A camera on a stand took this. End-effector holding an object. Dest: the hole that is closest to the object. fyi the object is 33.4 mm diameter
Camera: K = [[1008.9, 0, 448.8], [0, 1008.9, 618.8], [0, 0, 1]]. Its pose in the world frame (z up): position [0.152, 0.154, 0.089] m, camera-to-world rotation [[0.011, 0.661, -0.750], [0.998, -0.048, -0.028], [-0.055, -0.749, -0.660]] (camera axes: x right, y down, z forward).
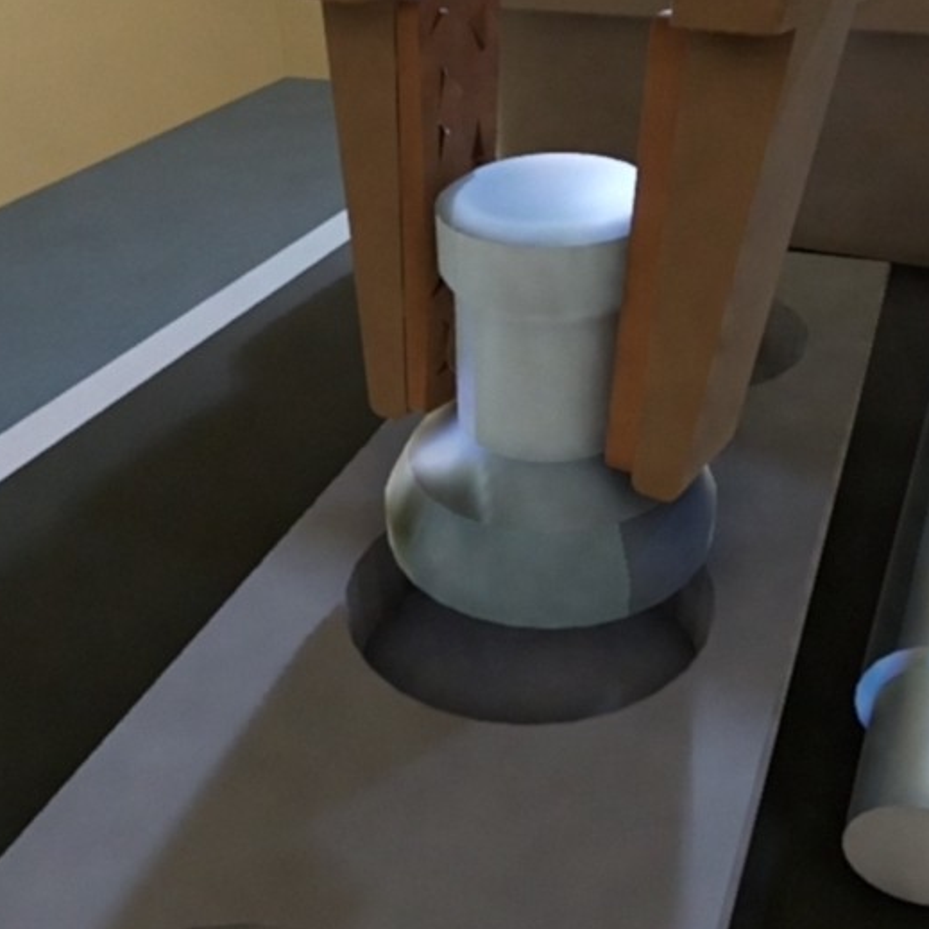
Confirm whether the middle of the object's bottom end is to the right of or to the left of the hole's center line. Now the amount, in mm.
2.1 mm right

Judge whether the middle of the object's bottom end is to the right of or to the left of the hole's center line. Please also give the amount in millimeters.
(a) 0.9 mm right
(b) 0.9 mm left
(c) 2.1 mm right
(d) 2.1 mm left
c

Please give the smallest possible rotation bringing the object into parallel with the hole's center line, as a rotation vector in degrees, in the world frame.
[0, -1, 0]

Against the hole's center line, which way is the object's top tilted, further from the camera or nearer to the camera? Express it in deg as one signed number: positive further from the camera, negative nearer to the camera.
-1

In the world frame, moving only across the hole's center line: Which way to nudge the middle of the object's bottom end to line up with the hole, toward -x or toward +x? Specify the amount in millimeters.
10.3 mm +x

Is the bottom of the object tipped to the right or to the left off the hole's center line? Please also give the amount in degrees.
0°

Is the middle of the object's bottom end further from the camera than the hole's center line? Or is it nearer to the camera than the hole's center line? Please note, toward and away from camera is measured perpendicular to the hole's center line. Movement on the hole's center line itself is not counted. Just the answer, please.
Further

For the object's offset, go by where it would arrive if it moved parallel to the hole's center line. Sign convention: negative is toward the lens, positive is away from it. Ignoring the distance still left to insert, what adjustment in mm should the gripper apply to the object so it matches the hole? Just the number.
-10.4

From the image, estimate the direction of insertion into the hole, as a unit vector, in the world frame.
[0.00, 0.00, -1.00]

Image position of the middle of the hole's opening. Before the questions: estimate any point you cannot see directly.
(527, 589)

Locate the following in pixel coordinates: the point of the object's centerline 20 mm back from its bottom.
(550, 343)

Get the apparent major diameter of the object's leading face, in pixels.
322

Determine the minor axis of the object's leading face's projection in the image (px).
194

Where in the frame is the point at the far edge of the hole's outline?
(528, 485)

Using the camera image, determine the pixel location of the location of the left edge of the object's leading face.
(389, 519)

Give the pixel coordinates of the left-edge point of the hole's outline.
(345, 588)

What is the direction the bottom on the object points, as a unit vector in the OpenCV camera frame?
[0.06, 0.73, 0.68]

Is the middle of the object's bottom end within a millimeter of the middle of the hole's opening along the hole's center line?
Yes

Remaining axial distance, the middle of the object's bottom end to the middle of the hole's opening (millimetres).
0.9 mm

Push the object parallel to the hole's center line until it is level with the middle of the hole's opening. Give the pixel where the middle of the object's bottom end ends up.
(548, 525)

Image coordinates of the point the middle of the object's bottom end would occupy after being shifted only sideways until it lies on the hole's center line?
(527, 582)
